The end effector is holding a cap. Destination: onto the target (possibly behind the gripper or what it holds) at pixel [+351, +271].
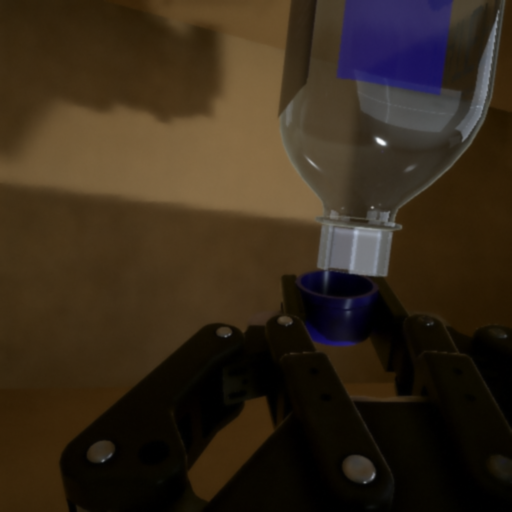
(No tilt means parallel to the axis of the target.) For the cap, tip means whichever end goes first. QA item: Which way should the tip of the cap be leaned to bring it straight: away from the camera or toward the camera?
The tip should be leaned 15.5° away from the camera.
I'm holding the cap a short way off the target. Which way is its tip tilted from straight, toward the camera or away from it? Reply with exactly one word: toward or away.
toward
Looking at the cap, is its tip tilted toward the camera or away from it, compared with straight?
toward
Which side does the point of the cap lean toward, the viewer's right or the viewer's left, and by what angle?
The viewer's left, 2.3°
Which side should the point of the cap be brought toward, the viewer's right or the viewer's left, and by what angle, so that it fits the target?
The viewer's right, 2.3°
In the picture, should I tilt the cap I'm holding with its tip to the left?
No
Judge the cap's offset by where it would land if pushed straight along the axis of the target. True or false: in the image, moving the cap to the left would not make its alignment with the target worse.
False
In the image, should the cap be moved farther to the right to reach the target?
Yes
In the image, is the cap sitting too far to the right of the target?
No
